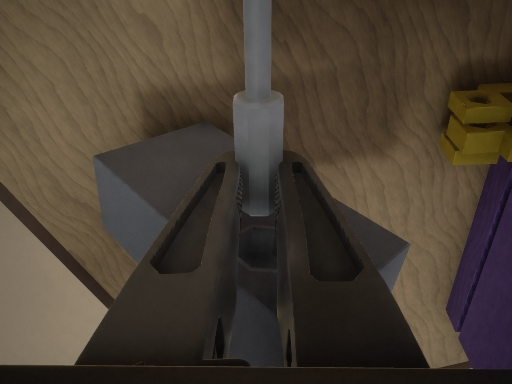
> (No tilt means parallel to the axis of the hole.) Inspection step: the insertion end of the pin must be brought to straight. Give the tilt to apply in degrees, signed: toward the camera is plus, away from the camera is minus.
-2°

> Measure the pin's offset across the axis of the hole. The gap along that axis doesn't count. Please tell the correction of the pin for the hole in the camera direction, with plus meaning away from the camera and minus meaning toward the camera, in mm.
-5 mm

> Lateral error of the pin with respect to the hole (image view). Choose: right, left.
Left

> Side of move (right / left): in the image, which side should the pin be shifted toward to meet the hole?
Right

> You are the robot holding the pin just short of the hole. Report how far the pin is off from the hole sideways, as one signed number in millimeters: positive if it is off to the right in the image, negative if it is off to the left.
-3 mm

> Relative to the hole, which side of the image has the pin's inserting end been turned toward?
Right

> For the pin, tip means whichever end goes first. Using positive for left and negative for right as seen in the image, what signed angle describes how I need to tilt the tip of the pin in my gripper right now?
6°
